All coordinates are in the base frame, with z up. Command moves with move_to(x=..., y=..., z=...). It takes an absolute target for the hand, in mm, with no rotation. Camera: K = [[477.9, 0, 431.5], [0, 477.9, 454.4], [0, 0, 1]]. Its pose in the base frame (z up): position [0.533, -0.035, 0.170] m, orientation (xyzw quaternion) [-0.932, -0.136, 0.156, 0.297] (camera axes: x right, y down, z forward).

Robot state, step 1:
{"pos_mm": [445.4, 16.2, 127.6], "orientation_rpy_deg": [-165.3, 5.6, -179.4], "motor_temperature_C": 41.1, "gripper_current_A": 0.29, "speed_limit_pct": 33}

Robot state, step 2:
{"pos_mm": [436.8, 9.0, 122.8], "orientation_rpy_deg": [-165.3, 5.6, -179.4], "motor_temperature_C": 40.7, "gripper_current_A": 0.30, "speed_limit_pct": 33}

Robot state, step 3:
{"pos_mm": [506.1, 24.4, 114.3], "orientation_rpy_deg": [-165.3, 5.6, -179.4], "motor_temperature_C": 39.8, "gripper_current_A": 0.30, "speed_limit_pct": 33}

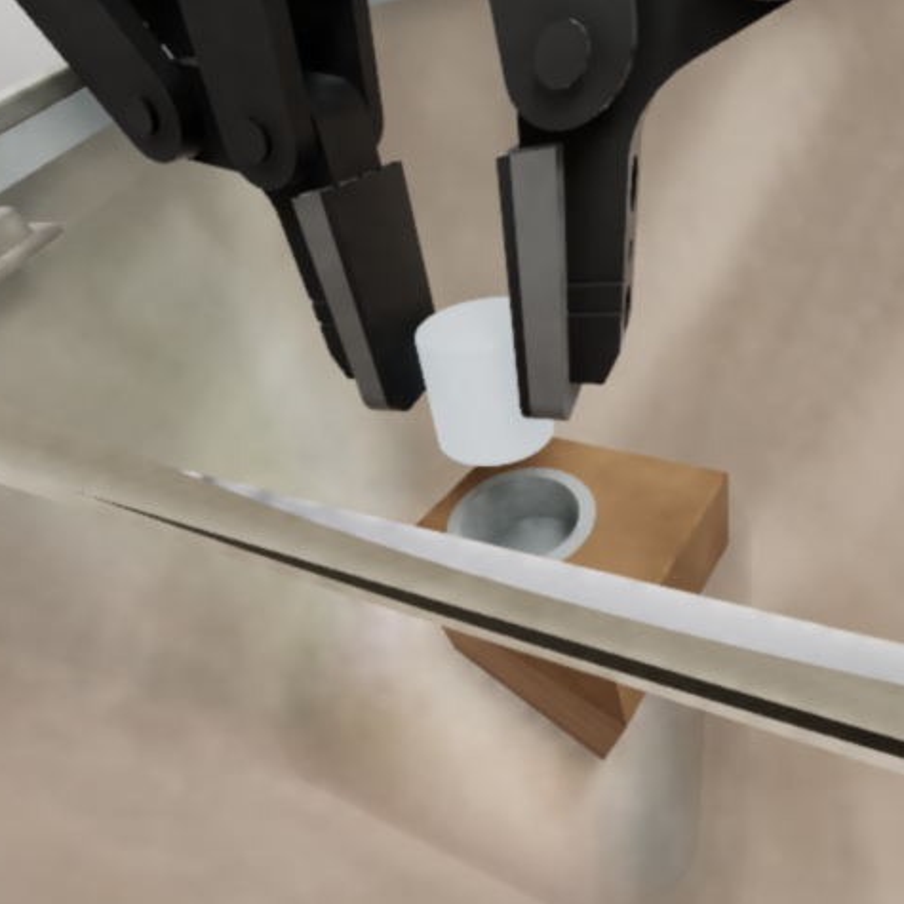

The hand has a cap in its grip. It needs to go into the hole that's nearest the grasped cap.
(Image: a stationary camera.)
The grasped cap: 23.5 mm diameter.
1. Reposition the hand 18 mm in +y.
move_to(x=506.1, y=42.4, z=114.3)

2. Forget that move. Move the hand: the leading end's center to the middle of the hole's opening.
move_to(x=511.2, y=17.3, z=93.6)

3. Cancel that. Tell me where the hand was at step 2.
[436.8, 9.0, 122.8]

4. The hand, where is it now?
[506.1, 24.4, 114.3]
